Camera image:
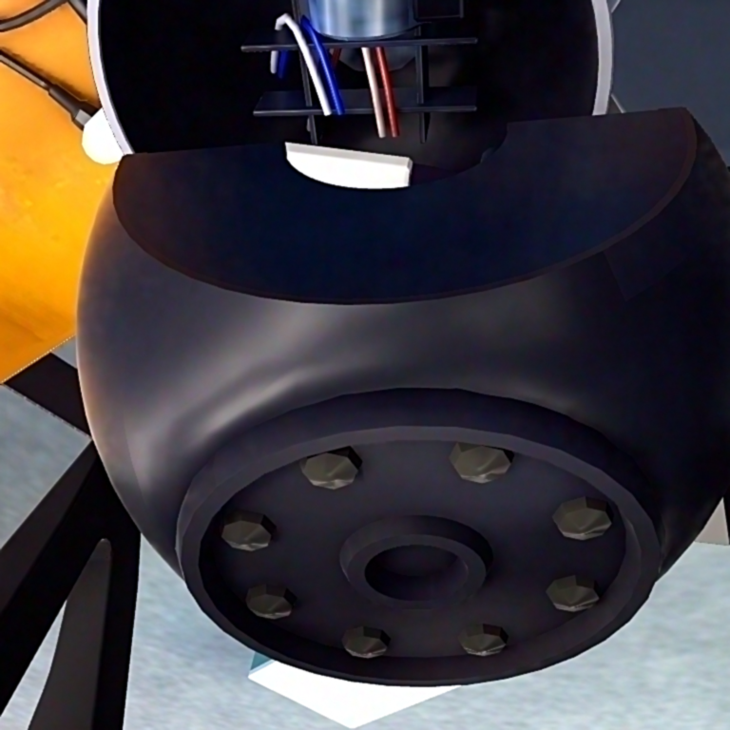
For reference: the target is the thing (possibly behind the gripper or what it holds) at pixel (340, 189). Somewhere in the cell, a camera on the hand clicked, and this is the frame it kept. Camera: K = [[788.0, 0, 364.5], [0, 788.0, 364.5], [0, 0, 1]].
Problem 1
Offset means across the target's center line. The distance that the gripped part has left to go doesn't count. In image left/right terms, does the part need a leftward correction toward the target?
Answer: Yes
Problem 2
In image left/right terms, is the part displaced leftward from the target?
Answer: No
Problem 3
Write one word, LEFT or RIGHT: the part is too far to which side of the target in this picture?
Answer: RIGHT
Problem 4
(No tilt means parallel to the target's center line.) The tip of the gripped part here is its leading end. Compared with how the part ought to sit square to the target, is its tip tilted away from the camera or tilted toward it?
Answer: Away from the camera
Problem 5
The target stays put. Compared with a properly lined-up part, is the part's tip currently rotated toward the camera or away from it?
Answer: The tip is rotated 2° away from the camera.
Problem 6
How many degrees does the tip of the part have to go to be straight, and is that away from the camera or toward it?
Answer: 2°, toward the camera
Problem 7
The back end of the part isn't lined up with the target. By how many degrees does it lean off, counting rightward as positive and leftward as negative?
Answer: +6°
